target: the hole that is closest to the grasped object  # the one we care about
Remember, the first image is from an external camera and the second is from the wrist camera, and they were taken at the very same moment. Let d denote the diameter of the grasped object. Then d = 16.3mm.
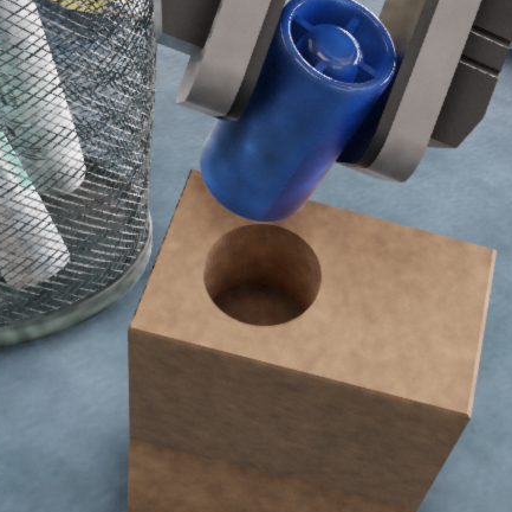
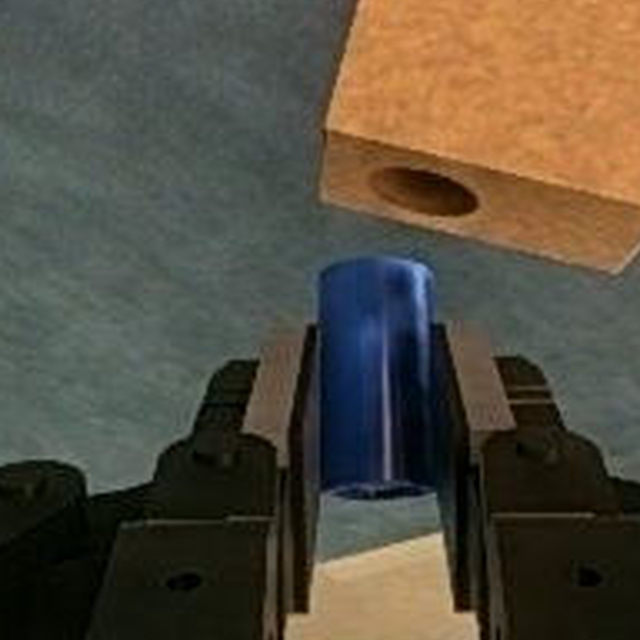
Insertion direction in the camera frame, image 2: [0.24, -0.91, 0.34]
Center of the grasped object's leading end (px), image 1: [255, 172]
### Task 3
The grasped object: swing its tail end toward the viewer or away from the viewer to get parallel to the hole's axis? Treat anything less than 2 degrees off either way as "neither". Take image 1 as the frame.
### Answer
neither
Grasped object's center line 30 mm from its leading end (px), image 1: [339, 41]
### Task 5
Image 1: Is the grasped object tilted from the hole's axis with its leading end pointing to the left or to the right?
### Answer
Left
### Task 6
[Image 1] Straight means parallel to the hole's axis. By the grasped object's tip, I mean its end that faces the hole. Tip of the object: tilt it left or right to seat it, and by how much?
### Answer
Right by 15°
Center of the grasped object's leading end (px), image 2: [373, 275]
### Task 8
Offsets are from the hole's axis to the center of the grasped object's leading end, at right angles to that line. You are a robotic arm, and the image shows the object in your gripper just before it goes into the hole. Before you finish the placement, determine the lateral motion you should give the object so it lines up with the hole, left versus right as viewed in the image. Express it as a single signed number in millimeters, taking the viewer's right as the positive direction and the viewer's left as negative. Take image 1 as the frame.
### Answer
+3.3 mm
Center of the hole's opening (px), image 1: [262, 273]
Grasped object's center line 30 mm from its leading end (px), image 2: [379, 491]
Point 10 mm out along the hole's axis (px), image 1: [269, 236]
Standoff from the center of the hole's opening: 16.2 mm
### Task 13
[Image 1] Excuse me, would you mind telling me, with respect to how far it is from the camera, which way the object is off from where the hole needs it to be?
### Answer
Too far from the camera
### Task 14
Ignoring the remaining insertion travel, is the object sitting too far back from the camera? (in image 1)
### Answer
Yes.
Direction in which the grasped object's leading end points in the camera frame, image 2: [-0.02, -0.93, 0.36]
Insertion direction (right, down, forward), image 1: [-0.20, 0.59, 0.78]
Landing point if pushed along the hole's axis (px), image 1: [246, 235]
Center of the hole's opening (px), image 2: [421, 193]
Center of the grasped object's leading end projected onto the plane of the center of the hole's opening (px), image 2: [399, 172]
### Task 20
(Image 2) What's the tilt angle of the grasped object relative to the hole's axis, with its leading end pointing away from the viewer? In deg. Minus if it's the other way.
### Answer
+1
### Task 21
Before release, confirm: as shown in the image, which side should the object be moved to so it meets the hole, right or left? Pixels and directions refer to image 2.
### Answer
Right
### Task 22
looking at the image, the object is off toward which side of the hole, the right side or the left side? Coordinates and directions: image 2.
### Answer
the left side
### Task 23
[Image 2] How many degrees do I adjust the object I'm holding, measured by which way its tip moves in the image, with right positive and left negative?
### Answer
15°
